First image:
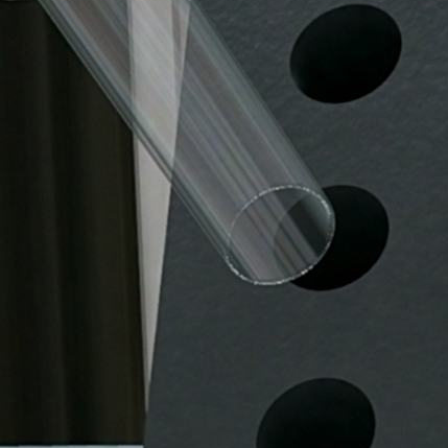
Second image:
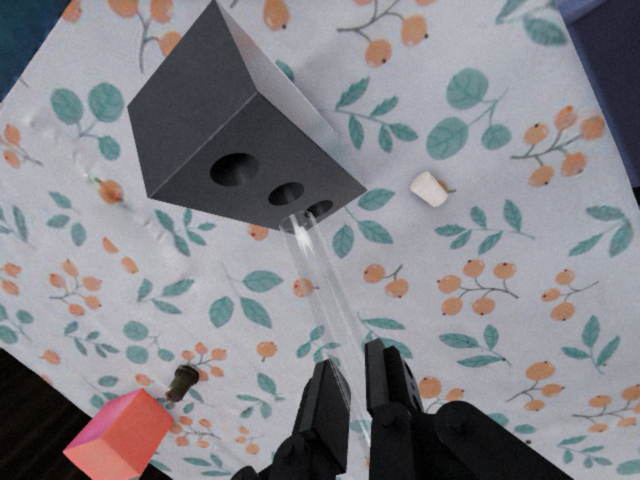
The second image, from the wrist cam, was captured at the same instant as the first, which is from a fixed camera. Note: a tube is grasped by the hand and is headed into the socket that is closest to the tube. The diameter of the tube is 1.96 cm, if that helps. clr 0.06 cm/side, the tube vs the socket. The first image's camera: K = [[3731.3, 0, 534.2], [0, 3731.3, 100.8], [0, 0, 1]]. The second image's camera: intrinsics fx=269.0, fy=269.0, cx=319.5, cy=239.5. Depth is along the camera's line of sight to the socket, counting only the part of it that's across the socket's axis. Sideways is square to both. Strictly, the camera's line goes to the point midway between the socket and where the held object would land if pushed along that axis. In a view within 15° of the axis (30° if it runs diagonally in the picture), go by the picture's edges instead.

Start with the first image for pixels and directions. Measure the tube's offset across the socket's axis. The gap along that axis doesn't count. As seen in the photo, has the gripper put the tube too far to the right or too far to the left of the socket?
It has put it too far to the left.
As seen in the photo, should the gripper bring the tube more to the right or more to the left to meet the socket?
It should bring it more to the right.
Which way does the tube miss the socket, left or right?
left
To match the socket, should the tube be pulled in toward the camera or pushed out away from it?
Pushed out
